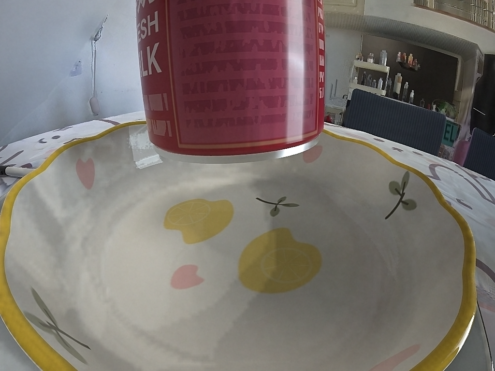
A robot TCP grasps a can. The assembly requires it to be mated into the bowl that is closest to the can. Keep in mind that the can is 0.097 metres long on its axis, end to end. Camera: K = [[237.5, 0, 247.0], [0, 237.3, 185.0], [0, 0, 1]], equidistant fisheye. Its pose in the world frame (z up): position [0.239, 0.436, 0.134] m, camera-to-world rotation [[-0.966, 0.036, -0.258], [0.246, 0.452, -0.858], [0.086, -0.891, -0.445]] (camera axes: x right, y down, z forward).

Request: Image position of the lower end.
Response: [236, 133]
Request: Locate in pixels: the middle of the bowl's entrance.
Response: [242, 159]
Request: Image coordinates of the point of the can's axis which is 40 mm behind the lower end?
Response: [230, 28]
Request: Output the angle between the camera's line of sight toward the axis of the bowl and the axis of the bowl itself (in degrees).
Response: 69.7°
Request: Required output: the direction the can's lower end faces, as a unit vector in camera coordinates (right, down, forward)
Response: [0.04, 0.89, 0.45]
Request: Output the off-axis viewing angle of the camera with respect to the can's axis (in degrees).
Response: 76.0°
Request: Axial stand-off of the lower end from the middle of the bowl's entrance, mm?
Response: 4.7 mm
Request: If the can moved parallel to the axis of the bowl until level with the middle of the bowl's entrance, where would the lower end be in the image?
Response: [235, 145]
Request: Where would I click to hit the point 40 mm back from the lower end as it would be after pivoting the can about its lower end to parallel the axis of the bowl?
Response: [245, 28]
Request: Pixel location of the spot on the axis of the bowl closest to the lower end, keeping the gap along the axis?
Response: [243, 145]
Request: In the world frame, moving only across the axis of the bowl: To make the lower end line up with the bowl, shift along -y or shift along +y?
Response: +y
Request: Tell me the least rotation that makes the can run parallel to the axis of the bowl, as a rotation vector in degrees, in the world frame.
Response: [-2, -7, 0]
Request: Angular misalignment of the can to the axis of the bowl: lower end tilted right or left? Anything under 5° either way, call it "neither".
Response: right
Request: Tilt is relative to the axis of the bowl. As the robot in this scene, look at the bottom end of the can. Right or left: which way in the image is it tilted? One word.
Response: right
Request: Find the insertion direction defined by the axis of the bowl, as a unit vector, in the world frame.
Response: [0.00, 0.00, -1.00]
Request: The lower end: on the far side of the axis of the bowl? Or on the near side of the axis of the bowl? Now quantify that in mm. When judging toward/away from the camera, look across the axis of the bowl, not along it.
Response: far side, 14.6 mm
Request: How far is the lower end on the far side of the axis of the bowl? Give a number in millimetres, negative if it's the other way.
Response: 14.6
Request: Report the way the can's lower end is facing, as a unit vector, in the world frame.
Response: [-0.13, 0.03, -0.99]
